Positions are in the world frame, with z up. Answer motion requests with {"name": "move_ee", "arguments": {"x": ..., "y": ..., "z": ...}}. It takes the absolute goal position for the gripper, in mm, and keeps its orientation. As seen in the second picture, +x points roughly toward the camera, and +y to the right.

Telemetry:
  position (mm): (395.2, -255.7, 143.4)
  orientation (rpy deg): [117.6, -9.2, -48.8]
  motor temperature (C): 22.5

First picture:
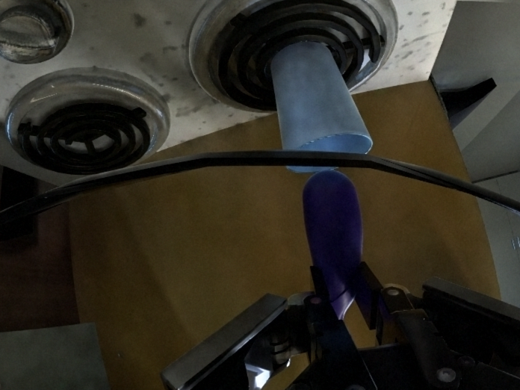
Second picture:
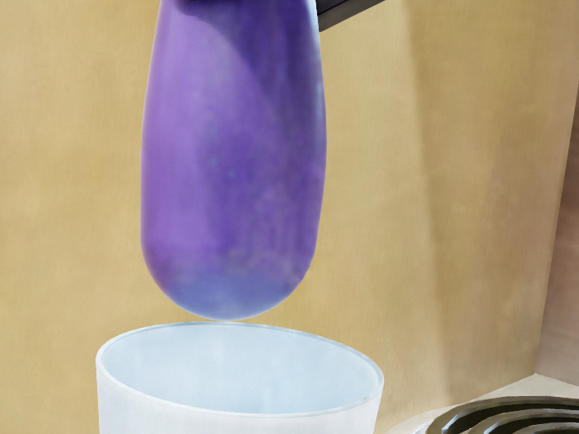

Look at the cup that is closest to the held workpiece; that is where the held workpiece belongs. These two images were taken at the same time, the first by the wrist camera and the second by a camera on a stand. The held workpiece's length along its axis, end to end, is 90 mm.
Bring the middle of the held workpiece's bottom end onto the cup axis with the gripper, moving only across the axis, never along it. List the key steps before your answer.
Now at (395.2, -255.7, 143.4)
Move by (7.8, 3.7, 0.0)
x: 395.2 + 7.8 = 403.0
y: -255.7 + 3.7 = -252.0
z: 143.4 + 0.0 = 143.4
Answer: {"name": "move_ee", "arguments": {"x": 403.0, "y": -252.0, "z": 143.4}}
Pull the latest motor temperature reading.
22.5 C
